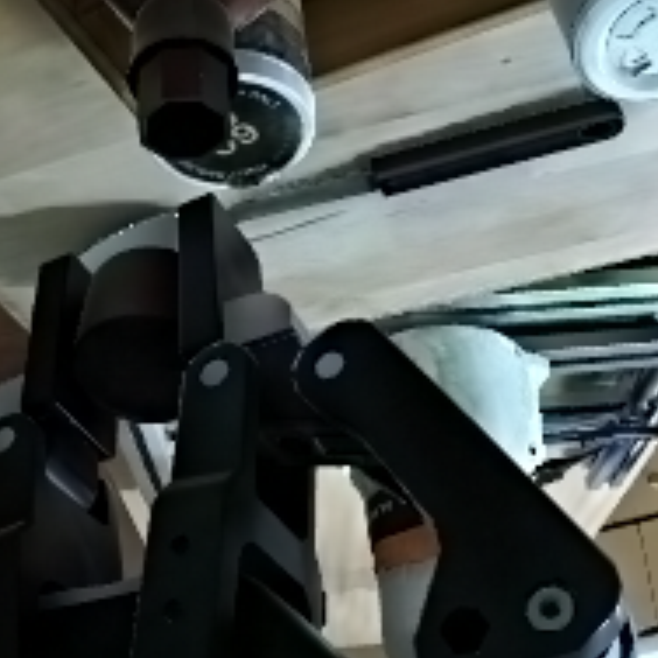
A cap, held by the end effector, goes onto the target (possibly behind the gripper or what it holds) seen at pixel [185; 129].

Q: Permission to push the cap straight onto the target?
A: No. Swing the cap's tail end 5° right and 16° to the far side, pivoting on its leading end. Move the cap 6.0 mm right and 2.1 mm to the near side. Then guide it straight on.

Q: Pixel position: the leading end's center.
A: (155, 300)

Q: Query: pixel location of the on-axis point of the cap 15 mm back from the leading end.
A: (148, 354)

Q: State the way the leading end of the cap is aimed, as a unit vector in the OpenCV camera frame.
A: [0.07, -0.63, 0.78]

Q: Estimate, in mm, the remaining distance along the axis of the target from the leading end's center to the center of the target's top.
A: 43.2 mm

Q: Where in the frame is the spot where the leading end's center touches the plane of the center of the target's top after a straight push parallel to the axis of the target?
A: (157, 136)
